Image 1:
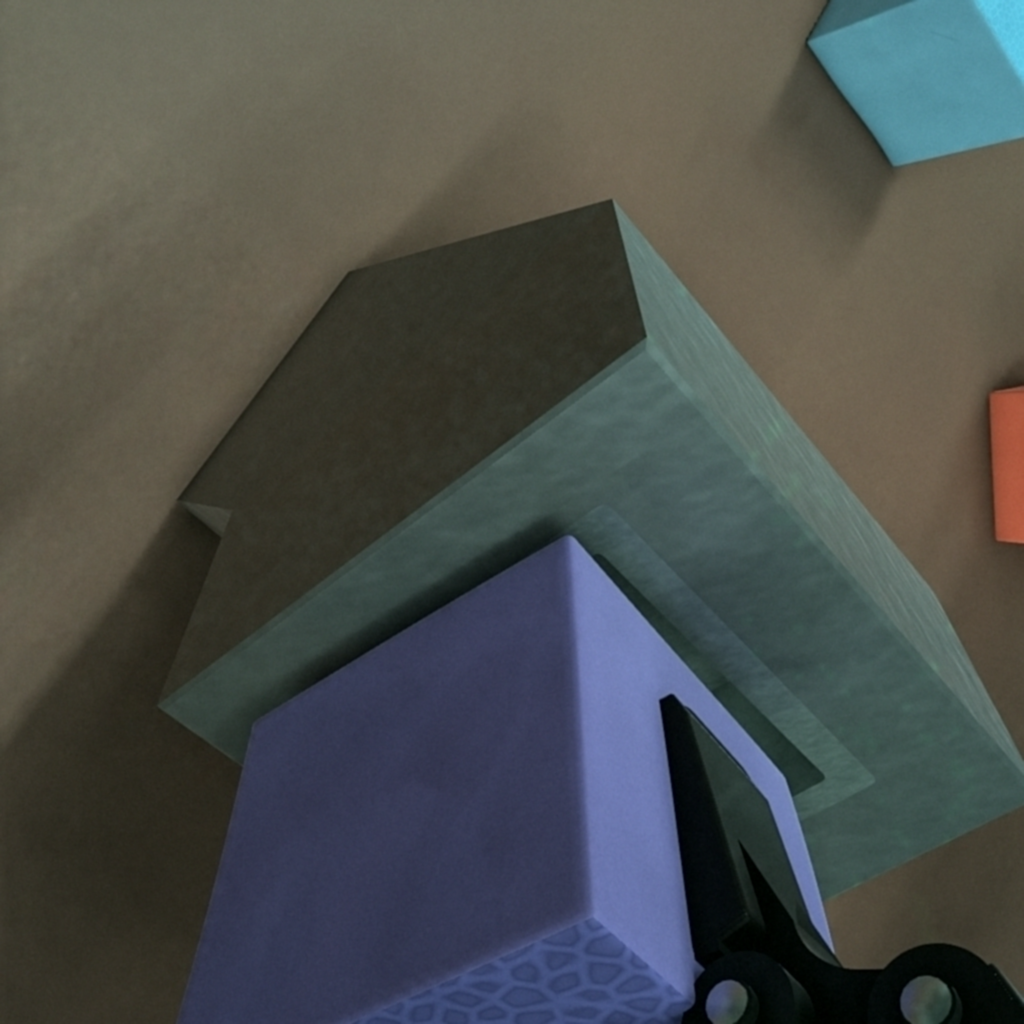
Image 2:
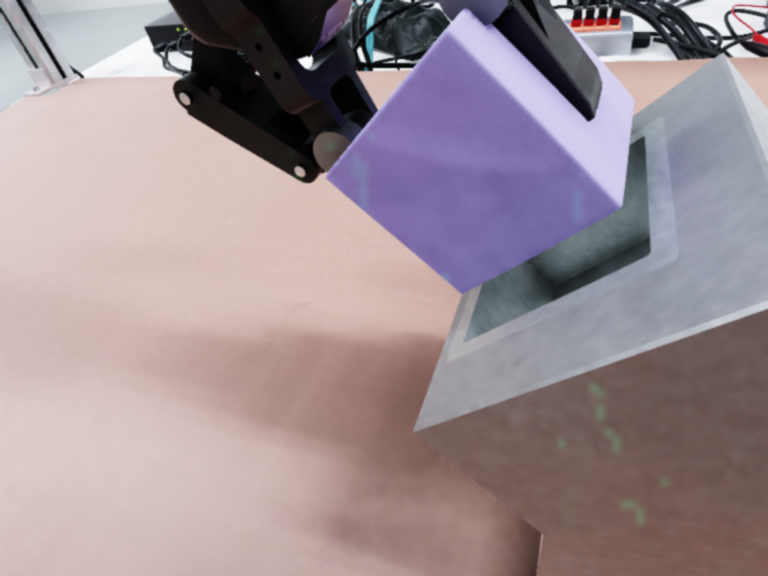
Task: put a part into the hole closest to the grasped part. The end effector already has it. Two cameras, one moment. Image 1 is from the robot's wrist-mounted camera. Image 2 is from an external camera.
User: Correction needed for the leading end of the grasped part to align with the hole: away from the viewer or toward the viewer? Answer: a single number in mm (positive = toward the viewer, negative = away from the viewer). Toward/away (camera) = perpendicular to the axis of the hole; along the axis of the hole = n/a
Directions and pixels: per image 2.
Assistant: 11.4
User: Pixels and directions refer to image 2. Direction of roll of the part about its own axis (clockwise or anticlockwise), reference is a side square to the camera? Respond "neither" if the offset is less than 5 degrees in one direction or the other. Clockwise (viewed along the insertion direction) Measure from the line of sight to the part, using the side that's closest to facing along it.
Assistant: clockwise
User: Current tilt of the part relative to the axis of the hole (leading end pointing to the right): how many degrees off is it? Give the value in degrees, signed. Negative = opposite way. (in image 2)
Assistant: 1.0
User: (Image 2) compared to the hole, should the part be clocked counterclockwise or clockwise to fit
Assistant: counterclockwise
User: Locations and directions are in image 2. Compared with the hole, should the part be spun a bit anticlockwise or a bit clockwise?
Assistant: anticlockwise
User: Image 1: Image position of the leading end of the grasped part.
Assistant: (524, 749)
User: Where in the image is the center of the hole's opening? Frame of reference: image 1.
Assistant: (569, 763)
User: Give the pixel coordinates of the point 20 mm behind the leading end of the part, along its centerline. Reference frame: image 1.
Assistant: (525, 853)
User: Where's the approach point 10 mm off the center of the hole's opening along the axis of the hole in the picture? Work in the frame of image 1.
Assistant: (572, 809)
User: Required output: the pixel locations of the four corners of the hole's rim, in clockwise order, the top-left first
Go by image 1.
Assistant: (305, 749), (598, 550), (827, 778), (546, 927)
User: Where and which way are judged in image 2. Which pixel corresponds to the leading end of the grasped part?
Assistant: (546, 200)
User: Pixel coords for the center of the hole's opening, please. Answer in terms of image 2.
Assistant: (553, 240)
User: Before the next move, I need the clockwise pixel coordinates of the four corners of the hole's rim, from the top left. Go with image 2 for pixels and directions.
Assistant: (498, 233), (645, 134), (650, 254), (462, 346)
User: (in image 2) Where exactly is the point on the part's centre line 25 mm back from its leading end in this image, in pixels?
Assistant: (493, 149)
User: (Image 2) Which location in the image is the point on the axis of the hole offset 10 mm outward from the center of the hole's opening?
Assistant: (532, 219)
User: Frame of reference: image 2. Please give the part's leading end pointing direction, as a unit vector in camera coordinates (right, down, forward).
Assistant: [0.75, 0.62, 0.23]
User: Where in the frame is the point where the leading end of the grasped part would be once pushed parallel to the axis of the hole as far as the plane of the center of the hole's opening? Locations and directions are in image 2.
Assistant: (561, 215)
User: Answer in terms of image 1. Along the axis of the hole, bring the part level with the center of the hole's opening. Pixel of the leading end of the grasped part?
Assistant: (524, 716)
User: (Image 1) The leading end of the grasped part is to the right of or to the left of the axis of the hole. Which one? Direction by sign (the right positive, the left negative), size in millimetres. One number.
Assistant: -7.2
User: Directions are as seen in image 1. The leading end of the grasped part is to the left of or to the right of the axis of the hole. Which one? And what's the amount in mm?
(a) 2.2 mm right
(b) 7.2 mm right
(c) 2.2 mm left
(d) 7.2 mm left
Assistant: d
